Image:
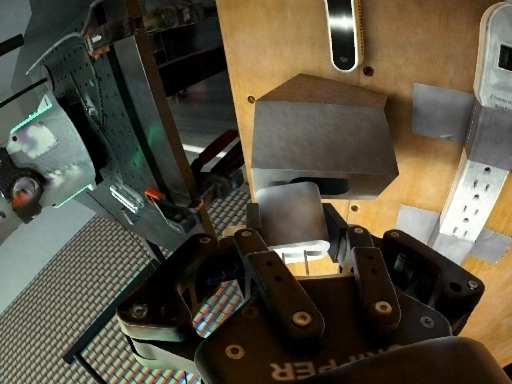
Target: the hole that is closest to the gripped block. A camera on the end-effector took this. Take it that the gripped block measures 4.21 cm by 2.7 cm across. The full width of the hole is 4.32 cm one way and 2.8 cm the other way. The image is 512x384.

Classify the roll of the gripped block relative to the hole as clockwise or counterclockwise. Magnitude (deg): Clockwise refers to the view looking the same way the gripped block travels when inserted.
Counterclockwise, 10°
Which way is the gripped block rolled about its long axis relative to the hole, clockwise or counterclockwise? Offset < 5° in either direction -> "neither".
Counterclockwise
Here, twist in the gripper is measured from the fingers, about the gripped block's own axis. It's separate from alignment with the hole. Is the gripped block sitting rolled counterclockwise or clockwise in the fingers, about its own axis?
Counterclockwise
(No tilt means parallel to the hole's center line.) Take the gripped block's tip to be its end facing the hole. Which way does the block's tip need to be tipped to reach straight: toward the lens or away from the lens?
Toward the lens, by 15°.
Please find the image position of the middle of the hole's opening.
(320, 186)
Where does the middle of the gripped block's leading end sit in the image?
(287, 197)
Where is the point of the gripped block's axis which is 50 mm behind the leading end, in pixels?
(295, 267)
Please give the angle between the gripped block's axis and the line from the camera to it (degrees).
53°
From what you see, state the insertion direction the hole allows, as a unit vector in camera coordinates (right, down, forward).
[0.05, -0.92, 0.39]
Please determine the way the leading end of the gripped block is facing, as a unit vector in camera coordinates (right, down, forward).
[-0.03, -0.78, 0.62]
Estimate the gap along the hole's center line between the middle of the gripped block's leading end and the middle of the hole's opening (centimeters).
0.7 cm
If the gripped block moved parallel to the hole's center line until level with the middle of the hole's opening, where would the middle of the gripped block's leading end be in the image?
(287, 187)
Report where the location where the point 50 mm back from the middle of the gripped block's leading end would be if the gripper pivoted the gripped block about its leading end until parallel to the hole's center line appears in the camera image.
(286, 272)
